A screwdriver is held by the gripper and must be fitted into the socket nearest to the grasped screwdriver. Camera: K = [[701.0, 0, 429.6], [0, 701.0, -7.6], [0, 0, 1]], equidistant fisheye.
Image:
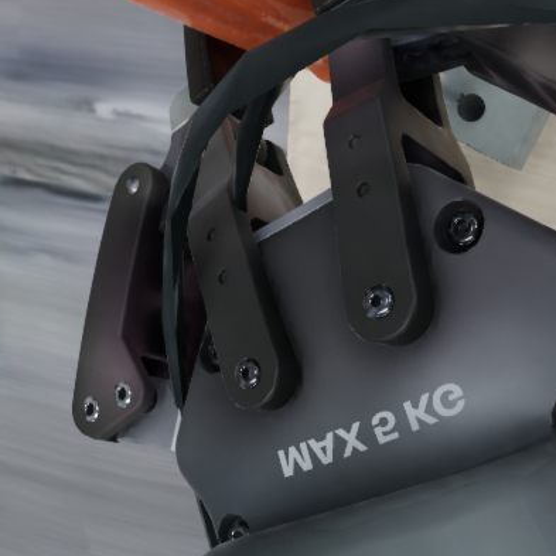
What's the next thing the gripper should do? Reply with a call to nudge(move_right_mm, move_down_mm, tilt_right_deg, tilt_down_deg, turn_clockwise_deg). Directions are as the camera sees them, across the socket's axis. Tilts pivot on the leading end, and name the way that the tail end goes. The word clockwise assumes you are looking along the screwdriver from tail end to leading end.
nudge(4.2, 4.3, 5, 1, 0)
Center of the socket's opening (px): (471, 107)
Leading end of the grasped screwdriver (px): (460, 97)
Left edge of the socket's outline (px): (457, 108)
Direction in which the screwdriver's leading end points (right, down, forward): [0.36, 0.30, 0.88]
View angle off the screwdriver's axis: 21 degrees
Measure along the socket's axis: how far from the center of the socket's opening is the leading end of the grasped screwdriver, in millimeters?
Unclear when looking along the axis: roughly 0 to 18 mm. A side view would settle it.
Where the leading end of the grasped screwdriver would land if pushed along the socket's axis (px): (461, 98)
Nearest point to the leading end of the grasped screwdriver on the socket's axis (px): (470, 107)
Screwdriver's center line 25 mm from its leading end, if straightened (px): (445, 87)
